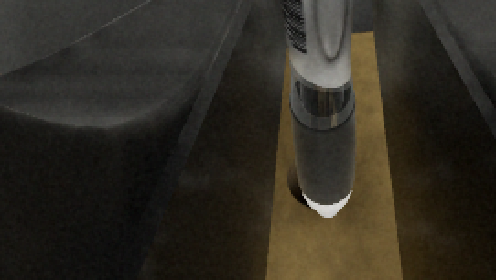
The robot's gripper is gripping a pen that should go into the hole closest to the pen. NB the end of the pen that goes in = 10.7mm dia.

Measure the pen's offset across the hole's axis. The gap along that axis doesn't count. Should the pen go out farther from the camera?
Yes

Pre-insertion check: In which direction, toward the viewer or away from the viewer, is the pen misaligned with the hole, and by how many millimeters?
Toward the viewer, 6.7 mm

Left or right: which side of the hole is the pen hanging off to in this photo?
right

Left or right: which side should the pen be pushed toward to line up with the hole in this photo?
left
